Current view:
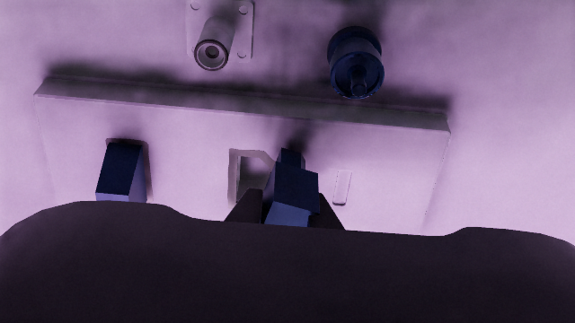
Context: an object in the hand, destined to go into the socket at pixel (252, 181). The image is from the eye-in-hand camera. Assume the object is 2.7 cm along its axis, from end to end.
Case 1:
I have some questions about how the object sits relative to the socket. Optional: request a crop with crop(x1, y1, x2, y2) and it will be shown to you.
crop(210, 80, 390, 260)
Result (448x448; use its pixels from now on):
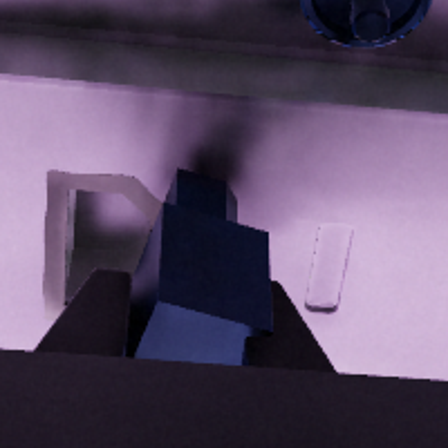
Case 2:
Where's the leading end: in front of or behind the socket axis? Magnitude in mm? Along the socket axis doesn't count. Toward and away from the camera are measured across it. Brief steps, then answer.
Leading end at [187, 231], socket at [106, 253]
Gap along the axis ≈ 2.0 mm
Pushed straight in, it lands at [188, 220]
Its miss has a component of 40.2 px toward the viewer
Scale that way ≈ 6.47 px/mm
Offset = 40.2 / 6.47 = 6.2 mm
Final answer: 6.2 mm in front
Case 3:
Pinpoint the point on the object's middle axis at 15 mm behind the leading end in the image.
[184, 314]
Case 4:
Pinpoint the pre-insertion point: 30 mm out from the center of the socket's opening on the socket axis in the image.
[82, 434]
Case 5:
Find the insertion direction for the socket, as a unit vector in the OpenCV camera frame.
[0.03, -0.60, 0.80]
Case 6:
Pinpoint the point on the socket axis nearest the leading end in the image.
[105, 263]
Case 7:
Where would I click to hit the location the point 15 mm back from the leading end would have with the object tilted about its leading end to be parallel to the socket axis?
[182, 315]
